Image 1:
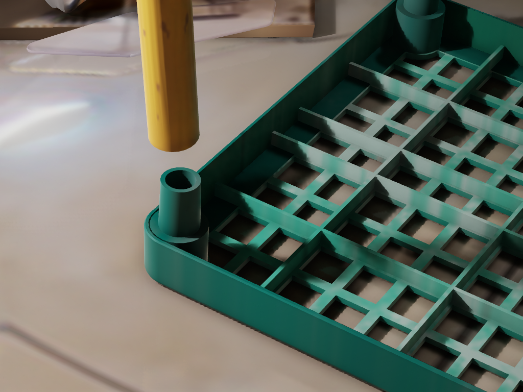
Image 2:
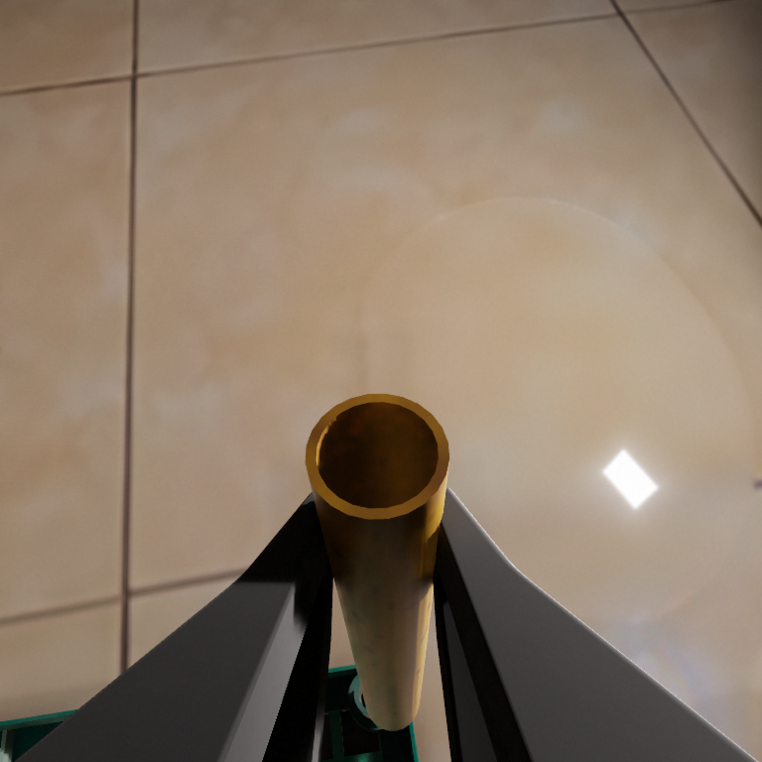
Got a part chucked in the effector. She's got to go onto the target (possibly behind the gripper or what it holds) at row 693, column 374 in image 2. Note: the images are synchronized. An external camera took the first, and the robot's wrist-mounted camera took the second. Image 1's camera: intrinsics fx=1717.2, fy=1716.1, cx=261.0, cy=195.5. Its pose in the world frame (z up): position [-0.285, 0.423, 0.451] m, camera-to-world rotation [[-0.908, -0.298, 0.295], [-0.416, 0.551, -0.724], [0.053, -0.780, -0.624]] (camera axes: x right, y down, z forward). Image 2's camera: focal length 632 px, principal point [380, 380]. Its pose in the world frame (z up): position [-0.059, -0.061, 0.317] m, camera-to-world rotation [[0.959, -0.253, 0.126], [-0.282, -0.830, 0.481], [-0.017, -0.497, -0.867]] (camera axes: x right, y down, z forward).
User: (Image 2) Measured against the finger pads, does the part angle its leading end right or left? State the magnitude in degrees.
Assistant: 0.1 degrees right
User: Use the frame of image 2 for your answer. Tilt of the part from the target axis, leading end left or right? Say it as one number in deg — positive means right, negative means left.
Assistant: +0.5
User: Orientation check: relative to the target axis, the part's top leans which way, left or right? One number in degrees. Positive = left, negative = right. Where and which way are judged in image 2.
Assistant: +0.5
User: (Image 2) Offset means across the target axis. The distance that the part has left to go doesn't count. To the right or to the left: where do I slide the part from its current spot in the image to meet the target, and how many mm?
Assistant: To the left, 7.1 mm
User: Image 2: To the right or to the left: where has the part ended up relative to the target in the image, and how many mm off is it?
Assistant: To the right, 7.1 mm
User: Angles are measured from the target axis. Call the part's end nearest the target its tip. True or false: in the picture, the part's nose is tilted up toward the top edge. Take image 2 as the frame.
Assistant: False
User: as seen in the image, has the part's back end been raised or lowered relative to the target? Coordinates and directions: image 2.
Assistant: it's been raised.
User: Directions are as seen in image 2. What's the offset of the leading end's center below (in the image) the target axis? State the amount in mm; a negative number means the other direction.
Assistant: +3.2
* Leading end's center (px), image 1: [173, 134]
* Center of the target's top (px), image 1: [180, 179]
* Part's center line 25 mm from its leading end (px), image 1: [170, 84]
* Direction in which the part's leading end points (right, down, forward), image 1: [0.02, 0.72, 0.69]
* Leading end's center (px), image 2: [392, 700]
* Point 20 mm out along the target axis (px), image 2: [372, 689]
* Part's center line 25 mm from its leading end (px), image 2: [391, 686]
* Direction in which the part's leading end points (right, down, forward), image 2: [0.03, 0.59, 0.80]
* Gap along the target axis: 16.0 mm
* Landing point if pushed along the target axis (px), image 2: [392, 702]
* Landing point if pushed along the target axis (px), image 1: [173, 168]
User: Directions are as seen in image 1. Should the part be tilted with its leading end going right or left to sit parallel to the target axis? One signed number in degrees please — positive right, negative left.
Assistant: -4.1
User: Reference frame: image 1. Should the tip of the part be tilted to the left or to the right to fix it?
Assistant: The tip should be tilted to the left.
